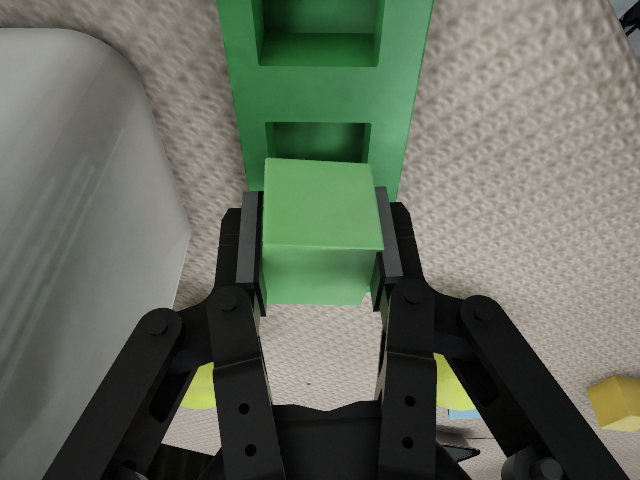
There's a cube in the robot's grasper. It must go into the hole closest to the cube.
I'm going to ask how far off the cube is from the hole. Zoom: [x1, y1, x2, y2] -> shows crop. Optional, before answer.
[170, 40, 450, 320]
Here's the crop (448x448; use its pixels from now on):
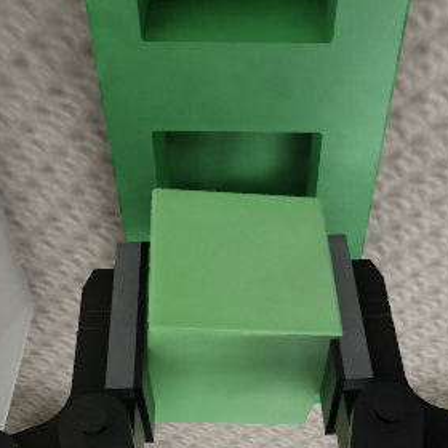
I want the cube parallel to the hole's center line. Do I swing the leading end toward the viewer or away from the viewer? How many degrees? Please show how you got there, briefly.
If it were straight, the cube would be seen about 45° from end-on
It's seen about 49° from end-on
Its back end leans 49 - 45 = 4° away from the viewer, so its leading end points toward the viewer
Answer: 4 deg away
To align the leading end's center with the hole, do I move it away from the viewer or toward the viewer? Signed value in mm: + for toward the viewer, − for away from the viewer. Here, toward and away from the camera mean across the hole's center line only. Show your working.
Leading end at [228, 247], hole at [237, 196]
Gap along the axis ≈ 14.7 mm
Pushed straight in, it lands at [230, 204]
Its miss has a component of 8.2 px away from the viewer
Scale that way ≈ 3.13 px/mm
Offset = 8.2 / 3.13 = 2.6 mm
Answer: 2.6
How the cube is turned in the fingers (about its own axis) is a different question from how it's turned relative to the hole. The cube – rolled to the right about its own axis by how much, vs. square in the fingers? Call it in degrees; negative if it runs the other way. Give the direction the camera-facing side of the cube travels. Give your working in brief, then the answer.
Across its leading end, its midline runs from [149, 244] to [305, 251]
Square in the fingers, that would run from [150, 250] to [306, 244]
So it's rolled about 7° to the right
Answer: 7
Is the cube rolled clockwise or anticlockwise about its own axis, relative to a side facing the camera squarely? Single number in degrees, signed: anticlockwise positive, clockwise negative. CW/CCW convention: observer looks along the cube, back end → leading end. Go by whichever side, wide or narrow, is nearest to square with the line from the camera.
-9
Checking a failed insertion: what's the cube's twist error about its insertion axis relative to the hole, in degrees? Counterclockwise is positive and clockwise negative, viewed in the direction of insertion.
-7°
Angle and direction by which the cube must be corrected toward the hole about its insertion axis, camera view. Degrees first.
7° counterclockwise
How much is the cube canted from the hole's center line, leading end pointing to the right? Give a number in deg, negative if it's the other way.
-4
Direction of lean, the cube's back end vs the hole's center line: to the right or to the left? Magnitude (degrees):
4 deg right
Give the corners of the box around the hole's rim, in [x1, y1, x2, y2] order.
[151, 130, 322, 252]
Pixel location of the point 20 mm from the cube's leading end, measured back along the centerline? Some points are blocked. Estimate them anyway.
[232, 318]
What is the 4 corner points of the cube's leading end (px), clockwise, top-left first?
[152, 186], [322, 196], [290, 298], [147, 292]
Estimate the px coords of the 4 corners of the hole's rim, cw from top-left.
[151, 130], [322, 132], [309, 252], [164, 250]
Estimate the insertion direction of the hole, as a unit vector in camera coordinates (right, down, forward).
[0.01, -0.78, 0.63]
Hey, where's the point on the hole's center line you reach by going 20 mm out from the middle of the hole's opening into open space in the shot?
[235, 257]
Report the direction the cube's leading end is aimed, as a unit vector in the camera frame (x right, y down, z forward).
[-0.05, -0.81, 0.58]
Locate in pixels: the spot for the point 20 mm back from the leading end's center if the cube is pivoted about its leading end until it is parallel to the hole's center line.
[226, 315]
